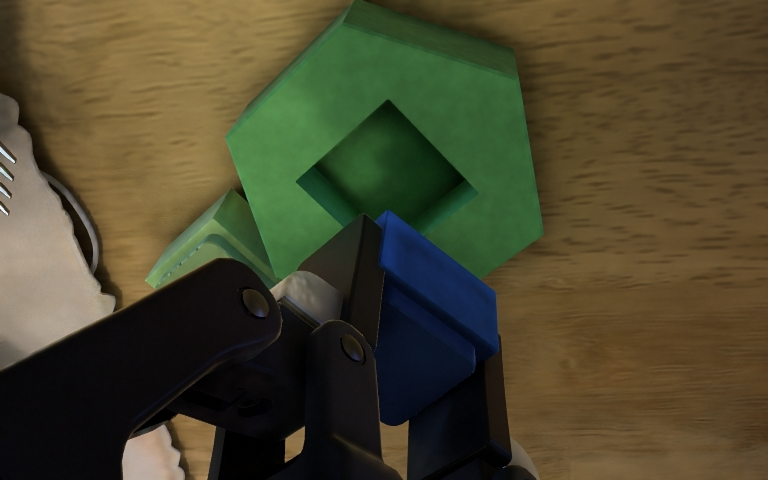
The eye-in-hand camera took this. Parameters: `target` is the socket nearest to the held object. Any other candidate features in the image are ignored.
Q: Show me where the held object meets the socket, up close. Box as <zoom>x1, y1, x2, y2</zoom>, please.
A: <zoom>190, 20, 650, 480</zoom>
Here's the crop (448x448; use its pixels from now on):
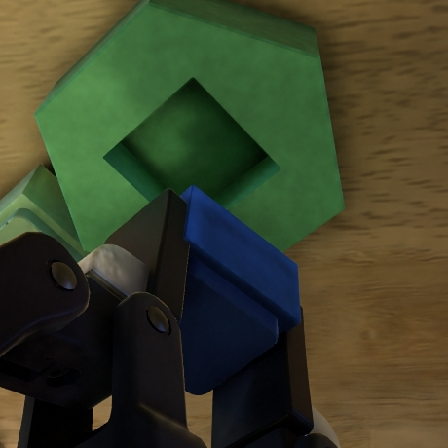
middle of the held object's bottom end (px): x=200, y=265
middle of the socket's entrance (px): x=191, y=163
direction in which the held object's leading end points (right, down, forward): [0.08, -0.57, 0.82]
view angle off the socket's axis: 27°
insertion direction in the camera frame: [0.09, -0.50, 0.86]
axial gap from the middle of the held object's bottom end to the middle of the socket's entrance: 30 mm
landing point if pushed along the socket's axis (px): x=209, y=203

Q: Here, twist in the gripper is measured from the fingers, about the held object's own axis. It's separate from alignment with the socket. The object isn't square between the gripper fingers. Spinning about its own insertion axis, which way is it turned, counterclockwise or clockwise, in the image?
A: counterclockwise

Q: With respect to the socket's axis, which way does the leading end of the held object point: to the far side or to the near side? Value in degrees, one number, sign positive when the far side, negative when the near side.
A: -5

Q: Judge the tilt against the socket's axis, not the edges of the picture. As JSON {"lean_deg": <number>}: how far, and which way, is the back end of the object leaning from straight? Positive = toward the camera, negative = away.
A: {"lean_deg": -5}

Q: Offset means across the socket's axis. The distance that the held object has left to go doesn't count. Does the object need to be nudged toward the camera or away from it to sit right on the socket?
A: Toward it

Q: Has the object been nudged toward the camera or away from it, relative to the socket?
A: Away from it

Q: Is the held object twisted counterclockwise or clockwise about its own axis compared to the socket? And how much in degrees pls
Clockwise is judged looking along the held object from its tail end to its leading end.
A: counterclockwise, 5°

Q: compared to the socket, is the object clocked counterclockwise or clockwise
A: counterclockwise

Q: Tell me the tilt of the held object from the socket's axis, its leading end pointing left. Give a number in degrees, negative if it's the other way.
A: 1
